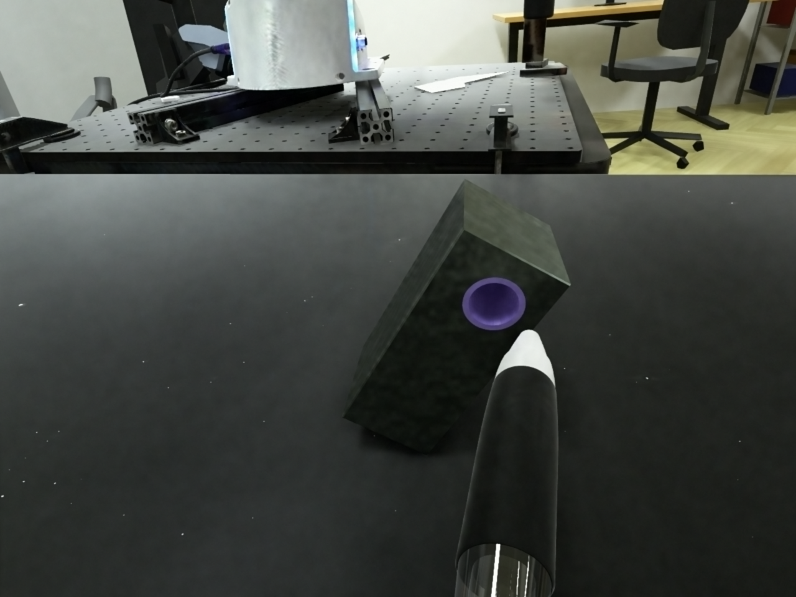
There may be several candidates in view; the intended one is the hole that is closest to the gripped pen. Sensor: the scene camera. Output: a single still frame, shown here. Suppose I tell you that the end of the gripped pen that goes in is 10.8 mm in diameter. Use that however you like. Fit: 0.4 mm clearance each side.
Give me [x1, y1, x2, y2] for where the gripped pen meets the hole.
[360, 230, 690, 560]
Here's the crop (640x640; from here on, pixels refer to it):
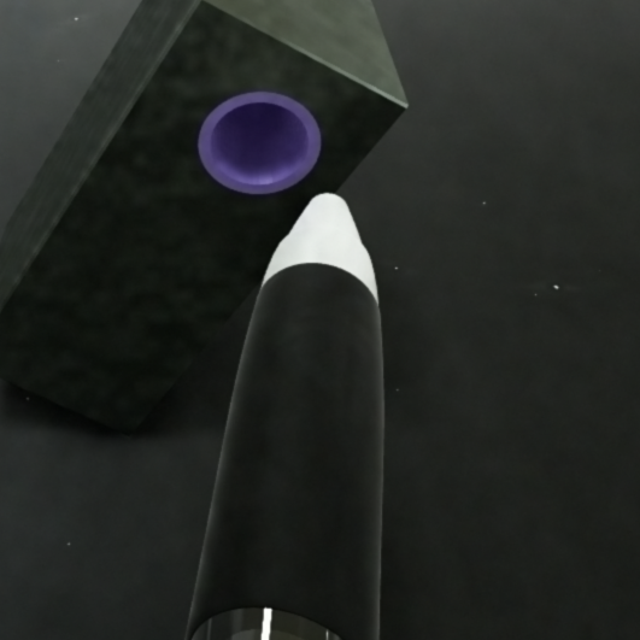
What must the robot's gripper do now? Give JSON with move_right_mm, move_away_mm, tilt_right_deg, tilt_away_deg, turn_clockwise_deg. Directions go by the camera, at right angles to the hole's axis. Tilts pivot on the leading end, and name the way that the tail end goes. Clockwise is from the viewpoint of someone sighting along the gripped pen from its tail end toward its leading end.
{"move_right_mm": -6.5, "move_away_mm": 0.1, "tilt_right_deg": 8, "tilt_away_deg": 8, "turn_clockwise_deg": 0}
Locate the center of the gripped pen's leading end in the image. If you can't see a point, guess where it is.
(328, 209)
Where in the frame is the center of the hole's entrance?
(258, 144)
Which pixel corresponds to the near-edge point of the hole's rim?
(252, 102)
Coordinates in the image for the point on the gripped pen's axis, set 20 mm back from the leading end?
(315, 322)
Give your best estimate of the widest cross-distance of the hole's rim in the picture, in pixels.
99 px
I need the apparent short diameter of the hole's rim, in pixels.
82 px
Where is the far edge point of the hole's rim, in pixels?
(264, 184)
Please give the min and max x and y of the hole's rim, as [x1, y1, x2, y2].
[209, 102, 308, 184]
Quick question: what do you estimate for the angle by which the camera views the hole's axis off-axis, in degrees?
32 deg
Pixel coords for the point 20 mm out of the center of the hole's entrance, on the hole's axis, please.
(267, 249)
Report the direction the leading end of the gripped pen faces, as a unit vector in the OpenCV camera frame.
[0.28, -0.42, 0.86]
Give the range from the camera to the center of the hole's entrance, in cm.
11.5 cm
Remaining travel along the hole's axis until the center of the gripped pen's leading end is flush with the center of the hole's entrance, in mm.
14.4 mm
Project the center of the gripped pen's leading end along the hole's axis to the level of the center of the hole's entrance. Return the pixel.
(315, 136)
